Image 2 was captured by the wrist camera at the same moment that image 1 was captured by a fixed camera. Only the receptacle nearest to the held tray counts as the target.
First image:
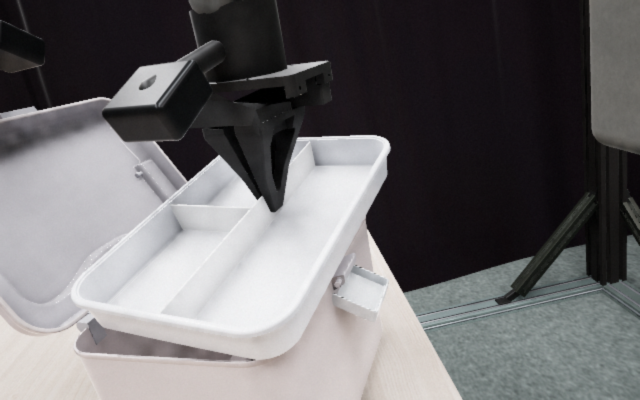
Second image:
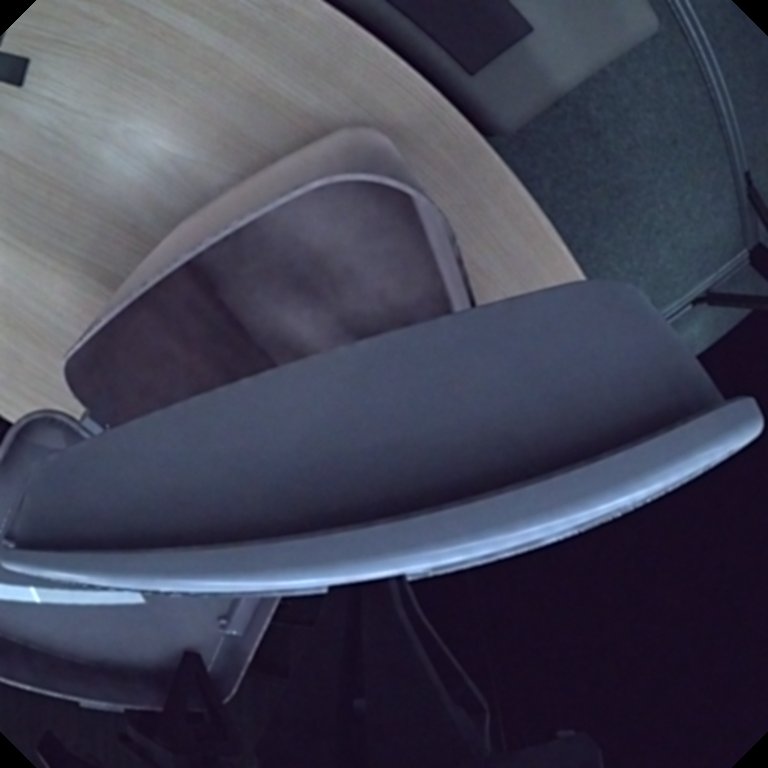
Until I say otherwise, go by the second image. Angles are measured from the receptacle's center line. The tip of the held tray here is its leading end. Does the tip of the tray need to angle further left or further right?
Further right
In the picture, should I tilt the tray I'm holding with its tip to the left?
No
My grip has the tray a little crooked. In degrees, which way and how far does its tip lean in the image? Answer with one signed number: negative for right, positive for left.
7°
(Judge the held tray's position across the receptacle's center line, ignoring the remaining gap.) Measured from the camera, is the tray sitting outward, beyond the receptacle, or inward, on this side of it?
Inward
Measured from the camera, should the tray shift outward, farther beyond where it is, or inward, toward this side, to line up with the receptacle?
Outward
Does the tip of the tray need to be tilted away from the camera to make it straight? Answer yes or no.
yes
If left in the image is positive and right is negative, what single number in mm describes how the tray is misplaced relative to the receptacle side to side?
-21 mm
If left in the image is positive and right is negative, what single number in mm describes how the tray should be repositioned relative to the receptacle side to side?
+21 mm
